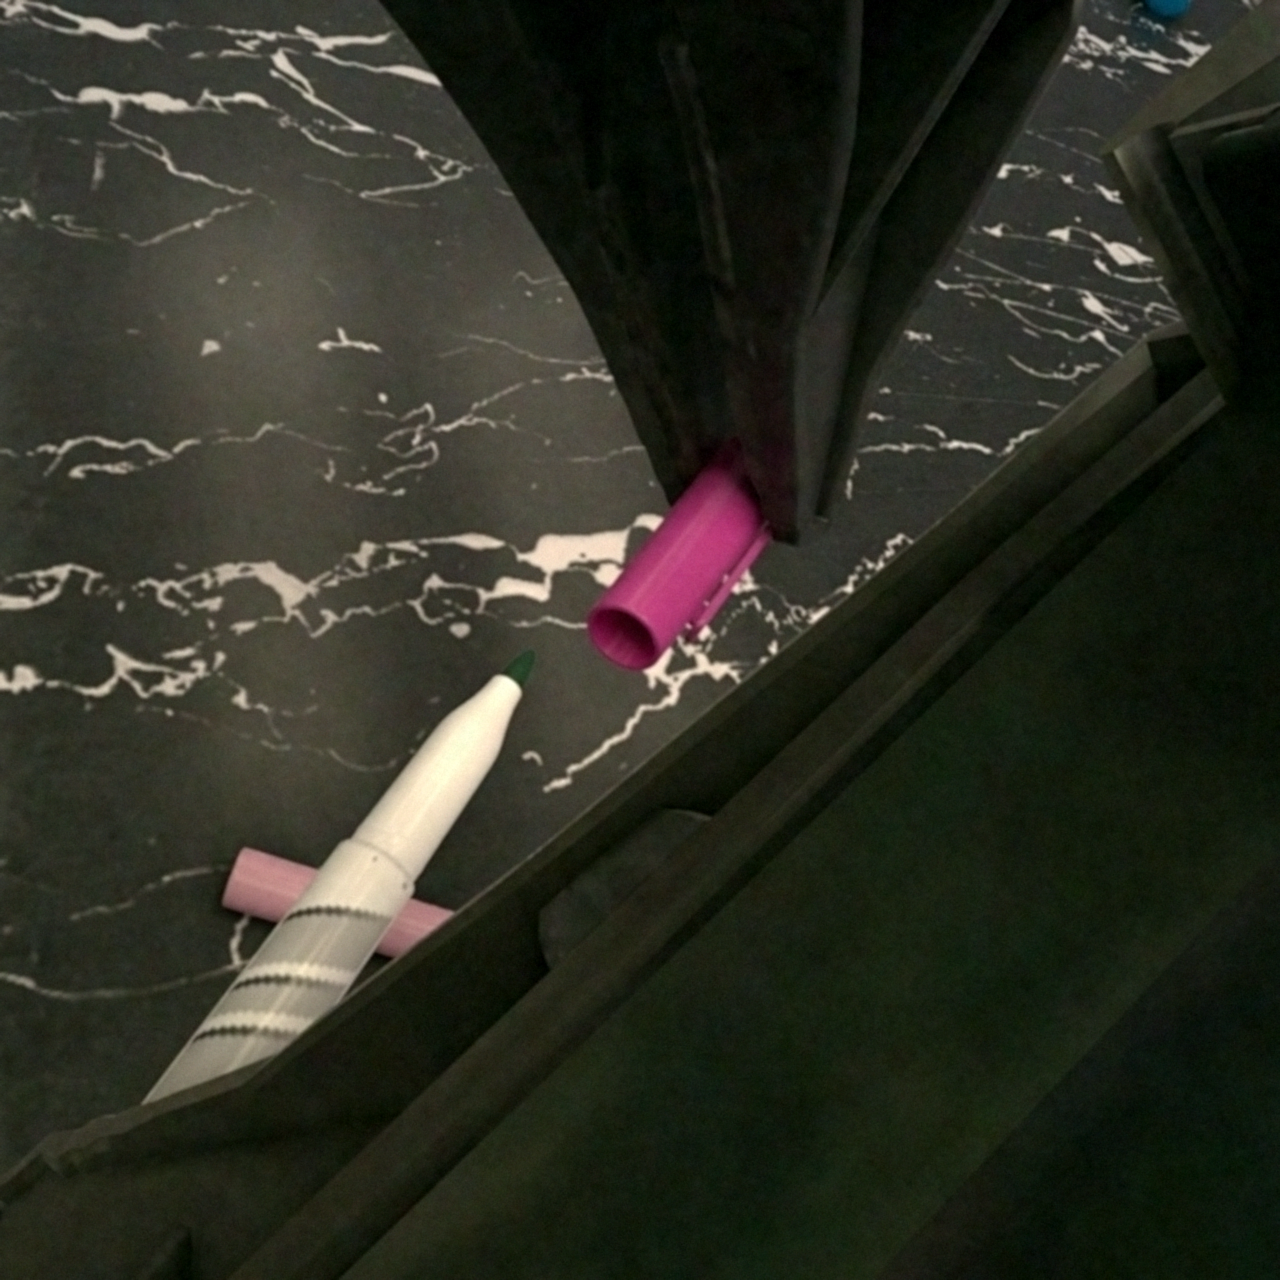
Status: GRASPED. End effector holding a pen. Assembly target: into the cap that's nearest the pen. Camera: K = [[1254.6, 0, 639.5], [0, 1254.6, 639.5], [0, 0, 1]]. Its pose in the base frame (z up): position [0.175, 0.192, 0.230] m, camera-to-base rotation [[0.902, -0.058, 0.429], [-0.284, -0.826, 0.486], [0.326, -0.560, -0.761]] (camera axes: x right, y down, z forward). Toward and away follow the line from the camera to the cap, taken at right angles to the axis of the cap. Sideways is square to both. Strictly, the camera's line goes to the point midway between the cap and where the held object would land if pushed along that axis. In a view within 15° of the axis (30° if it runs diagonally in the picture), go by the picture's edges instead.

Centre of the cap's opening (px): [622, 638]
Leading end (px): [533, 650]
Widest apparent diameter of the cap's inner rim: 72 px
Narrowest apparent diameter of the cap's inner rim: 45 px
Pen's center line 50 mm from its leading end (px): [302, 970]
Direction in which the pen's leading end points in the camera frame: [0.43, -0.67, 0.60]
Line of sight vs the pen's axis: 56.1°
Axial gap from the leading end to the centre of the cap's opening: 4.6 mm
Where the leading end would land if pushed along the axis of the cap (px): [551, 628]
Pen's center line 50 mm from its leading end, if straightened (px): [281, 947]

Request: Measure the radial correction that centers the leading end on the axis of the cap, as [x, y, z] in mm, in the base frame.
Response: [6.0, -6.5, 6.7]

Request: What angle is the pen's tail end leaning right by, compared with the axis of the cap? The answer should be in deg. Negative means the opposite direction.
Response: 3.6

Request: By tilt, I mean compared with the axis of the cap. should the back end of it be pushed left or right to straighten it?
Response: left

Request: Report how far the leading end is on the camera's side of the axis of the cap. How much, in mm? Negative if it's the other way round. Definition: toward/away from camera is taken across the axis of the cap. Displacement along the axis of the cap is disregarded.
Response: -7.8

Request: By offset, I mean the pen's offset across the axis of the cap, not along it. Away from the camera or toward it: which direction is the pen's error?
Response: Away from the camera.

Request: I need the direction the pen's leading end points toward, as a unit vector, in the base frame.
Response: [0.69, 0.72, 0.06]

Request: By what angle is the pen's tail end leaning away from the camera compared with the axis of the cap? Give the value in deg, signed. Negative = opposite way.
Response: 2.1

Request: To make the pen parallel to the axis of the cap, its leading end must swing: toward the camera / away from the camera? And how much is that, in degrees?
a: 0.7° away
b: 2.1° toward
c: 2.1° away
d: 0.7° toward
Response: c

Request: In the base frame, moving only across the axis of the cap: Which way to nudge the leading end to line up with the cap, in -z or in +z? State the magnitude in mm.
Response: +z, 6.7 mm
